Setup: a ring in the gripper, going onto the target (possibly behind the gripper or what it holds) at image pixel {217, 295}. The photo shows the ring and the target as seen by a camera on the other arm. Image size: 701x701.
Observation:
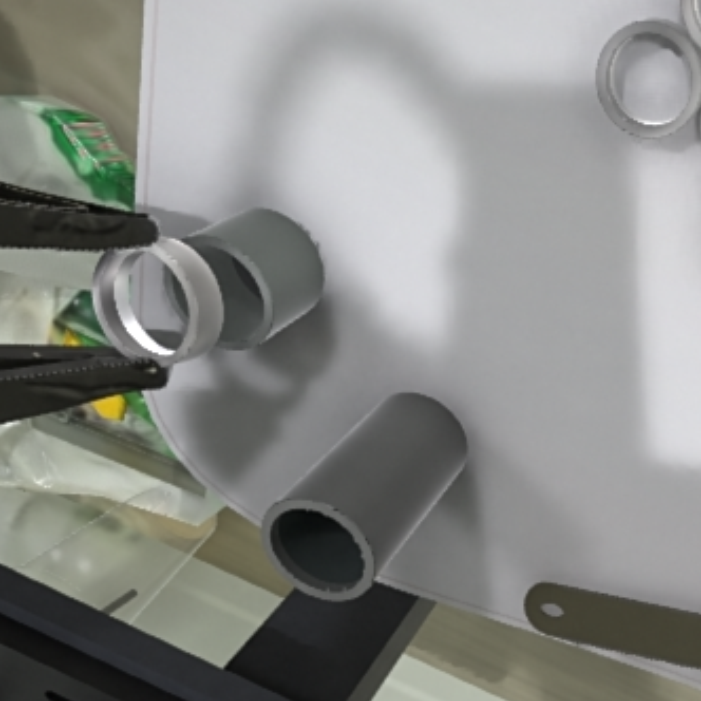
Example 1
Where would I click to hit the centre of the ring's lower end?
[171, 300]
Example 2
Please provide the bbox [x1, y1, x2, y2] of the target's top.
[162, 235, 273, 351]
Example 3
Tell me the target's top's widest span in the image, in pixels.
131 px
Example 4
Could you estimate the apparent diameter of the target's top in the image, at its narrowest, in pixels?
92 px
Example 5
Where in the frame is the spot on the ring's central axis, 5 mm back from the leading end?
[154, 303]
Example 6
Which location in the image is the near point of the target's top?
[259, 271]
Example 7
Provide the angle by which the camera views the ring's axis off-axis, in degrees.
43°
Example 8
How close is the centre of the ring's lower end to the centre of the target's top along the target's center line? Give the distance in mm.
5.1 mm
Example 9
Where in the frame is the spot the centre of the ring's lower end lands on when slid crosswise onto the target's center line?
[202, 303]
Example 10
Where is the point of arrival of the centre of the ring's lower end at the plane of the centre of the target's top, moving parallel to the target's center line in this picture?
[187, 292]
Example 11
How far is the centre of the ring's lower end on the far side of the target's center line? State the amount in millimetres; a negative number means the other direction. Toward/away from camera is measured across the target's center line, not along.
6.5
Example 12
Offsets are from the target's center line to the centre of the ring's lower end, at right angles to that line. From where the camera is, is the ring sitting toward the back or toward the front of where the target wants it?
back
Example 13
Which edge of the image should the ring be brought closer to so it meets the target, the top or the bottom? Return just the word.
bottom
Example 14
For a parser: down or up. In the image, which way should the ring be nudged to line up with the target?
down
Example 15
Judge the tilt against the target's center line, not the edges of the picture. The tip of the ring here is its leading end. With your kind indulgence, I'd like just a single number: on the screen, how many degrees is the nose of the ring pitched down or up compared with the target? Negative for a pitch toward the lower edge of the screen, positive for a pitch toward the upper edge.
-13°
